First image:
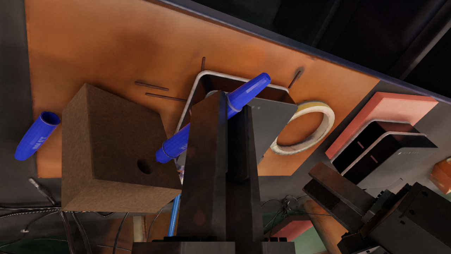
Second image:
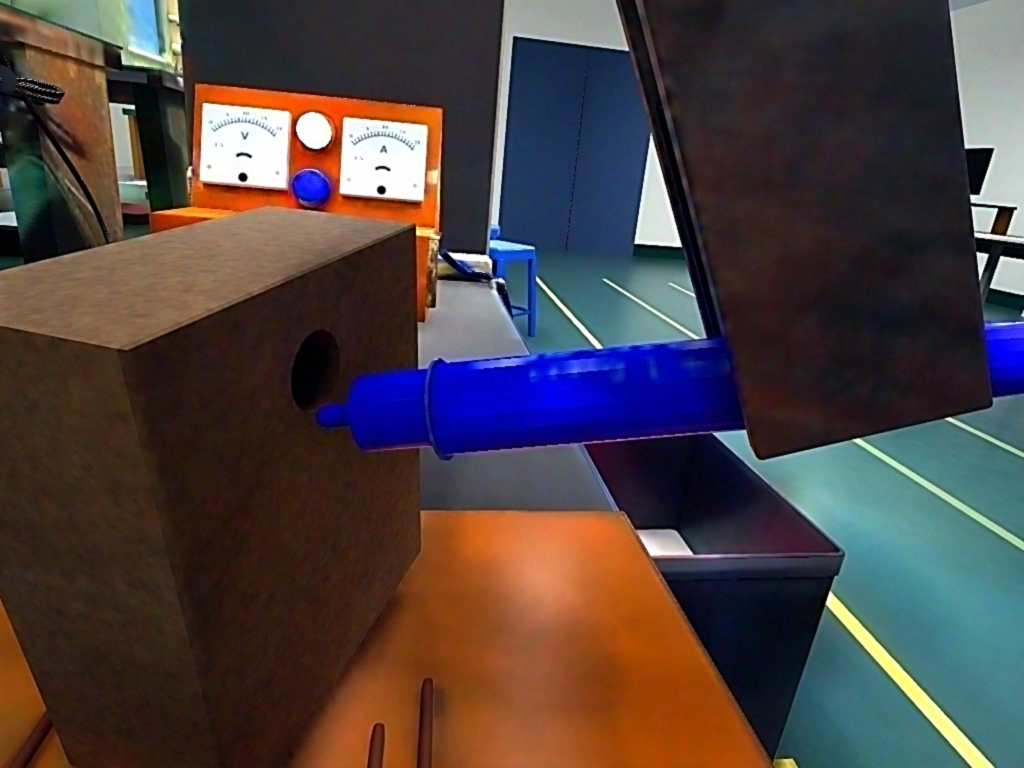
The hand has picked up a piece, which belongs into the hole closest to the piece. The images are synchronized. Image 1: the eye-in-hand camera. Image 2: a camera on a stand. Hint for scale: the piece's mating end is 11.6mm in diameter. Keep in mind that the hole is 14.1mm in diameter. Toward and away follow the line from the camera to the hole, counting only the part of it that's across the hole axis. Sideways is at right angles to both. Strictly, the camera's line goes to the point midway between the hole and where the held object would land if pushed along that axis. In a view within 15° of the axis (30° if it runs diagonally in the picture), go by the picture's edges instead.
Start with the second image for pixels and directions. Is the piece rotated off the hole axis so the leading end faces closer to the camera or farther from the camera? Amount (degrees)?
1° closer
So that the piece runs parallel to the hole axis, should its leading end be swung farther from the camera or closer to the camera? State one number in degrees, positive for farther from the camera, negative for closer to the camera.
1
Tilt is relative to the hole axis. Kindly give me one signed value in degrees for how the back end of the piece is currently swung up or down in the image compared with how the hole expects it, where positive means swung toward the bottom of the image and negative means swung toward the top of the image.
-16°
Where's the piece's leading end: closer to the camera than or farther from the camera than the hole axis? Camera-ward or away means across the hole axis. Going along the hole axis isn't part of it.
closer
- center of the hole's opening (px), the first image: (145, 166)
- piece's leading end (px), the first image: (156, 160)
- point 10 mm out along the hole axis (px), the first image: (153, 158)
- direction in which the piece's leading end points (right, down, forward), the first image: [-0.69, 0.47, 0.55]
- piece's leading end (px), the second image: (317, 417)
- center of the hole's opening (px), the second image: (316, 371)
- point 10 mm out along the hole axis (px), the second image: (371, 381)
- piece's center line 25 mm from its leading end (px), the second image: (471, 403)
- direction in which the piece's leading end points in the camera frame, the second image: [-0.98, 0.10, 0.19]
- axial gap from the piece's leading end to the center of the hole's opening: 4.8 mm
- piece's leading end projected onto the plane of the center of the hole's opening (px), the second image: (290, 412)
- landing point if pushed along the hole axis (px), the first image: (152, 163)
